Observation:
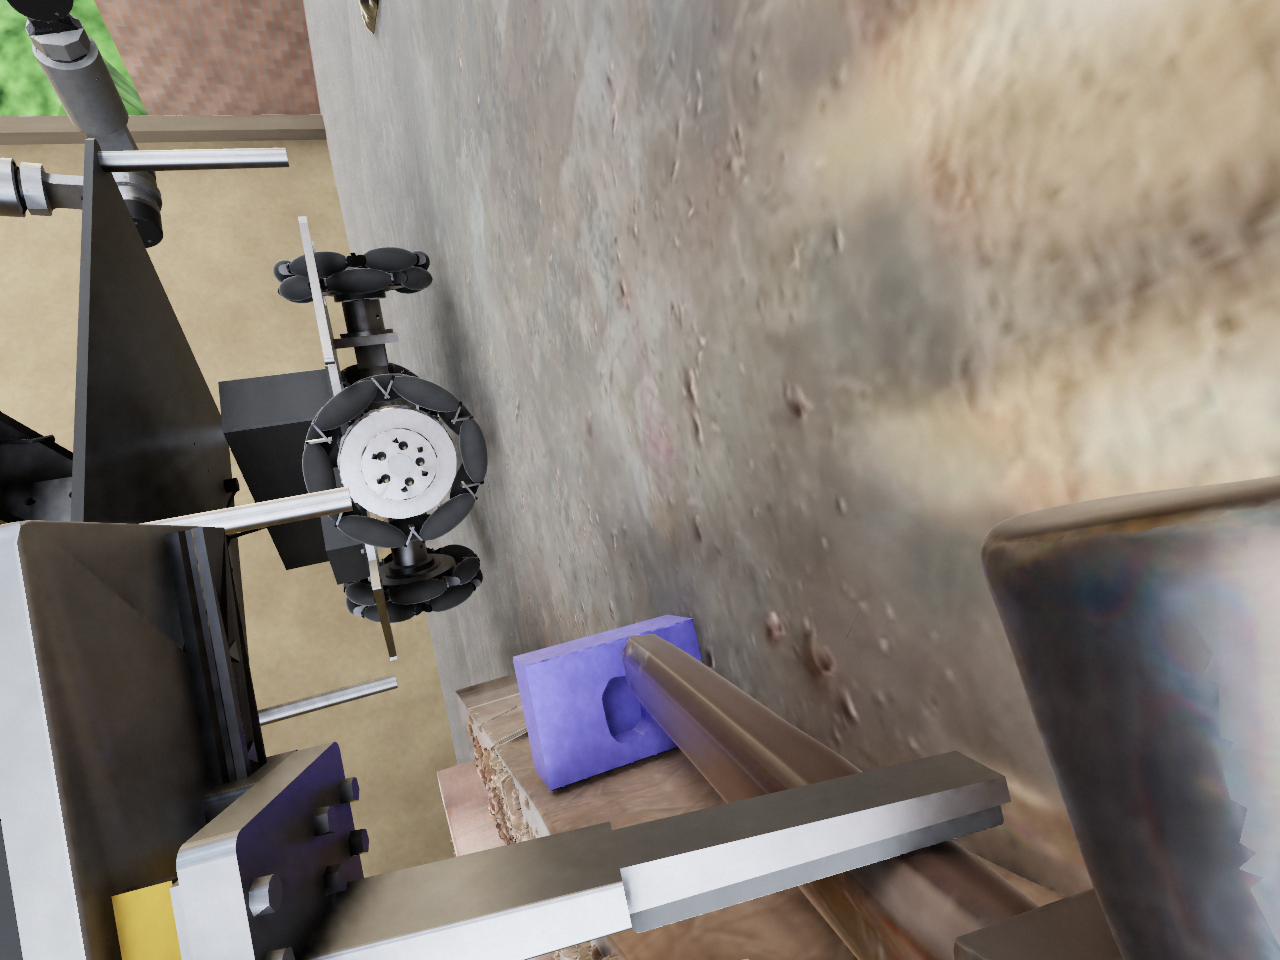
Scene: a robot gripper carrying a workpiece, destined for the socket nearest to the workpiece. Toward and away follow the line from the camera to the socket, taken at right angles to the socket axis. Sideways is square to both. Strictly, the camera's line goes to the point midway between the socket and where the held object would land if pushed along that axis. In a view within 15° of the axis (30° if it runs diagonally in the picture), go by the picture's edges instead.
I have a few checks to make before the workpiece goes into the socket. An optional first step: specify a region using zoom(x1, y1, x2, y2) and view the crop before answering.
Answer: zoom(530, 560, 780, 810)
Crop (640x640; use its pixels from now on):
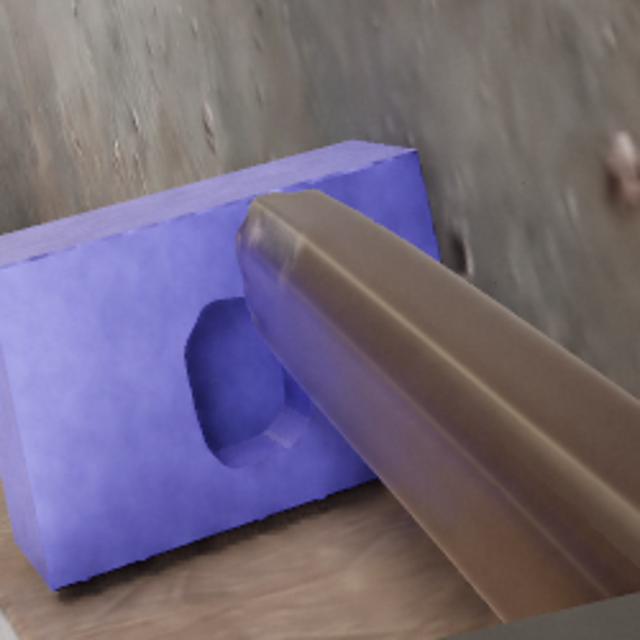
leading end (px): (296, 266)
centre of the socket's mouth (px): (249, 377)
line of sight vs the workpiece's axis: 14°
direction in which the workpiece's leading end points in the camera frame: [-0.17, 0.09, 0.98]
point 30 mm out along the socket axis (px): (304, 408)
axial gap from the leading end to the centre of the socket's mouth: 8.2 mm
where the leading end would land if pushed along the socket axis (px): (281, 260)
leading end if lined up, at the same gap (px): (263, 385)
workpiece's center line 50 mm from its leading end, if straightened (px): (403, 304)

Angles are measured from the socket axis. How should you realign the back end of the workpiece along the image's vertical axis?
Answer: Tilt it up

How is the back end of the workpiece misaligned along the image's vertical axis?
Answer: Tilted down

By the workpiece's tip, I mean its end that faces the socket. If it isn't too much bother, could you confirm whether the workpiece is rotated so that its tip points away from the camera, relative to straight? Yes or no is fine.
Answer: Yes
